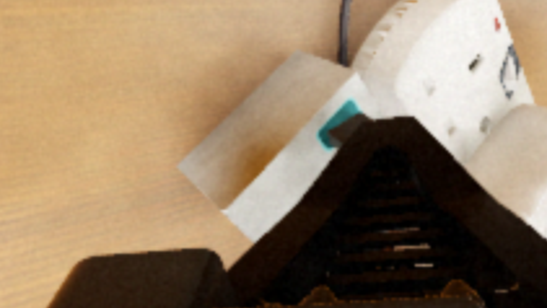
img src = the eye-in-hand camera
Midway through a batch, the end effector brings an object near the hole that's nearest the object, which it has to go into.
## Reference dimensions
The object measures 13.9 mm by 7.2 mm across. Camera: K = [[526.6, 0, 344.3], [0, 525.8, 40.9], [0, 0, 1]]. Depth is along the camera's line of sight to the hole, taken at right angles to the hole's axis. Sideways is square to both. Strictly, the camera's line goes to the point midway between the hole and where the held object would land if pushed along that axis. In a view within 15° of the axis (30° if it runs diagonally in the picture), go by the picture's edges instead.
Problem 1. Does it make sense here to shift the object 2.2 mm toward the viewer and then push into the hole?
No. That move goes the wrong way. Swing the object's back end 5.5° toward the top of the picture, pivoting on its leading end. Roll it 16.0° anticlockwise, as seen from its back end. Shift the object 2.2 mm away from the viewer. Then guide it straight in.
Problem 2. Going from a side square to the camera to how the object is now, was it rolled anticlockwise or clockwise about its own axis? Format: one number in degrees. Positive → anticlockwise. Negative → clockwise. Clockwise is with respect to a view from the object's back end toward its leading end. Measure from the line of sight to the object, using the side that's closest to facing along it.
-32.3
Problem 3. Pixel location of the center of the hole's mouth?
[340, 124]
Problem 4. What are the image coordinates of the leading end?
[345, 127]
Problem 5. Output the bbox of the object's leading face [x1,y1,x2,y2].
[326, 111, 363, 144]
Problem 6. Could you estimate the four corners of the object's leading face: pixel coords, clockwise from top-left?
[326, 131], [360, 111], [363, 123], [330, 144]
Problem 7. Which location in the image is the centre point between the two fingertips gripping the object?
[395, 140]
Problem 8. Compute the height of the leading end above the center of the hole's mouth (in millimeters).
4.9 mm
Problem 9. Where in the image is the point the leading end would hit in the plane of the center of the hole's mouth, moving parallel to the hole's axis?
[334, 122]
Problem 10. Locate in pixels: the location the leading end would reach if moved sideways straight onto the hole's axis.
[350, 129]
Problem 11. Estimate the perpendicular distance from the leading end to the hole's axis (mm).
2.2 mm
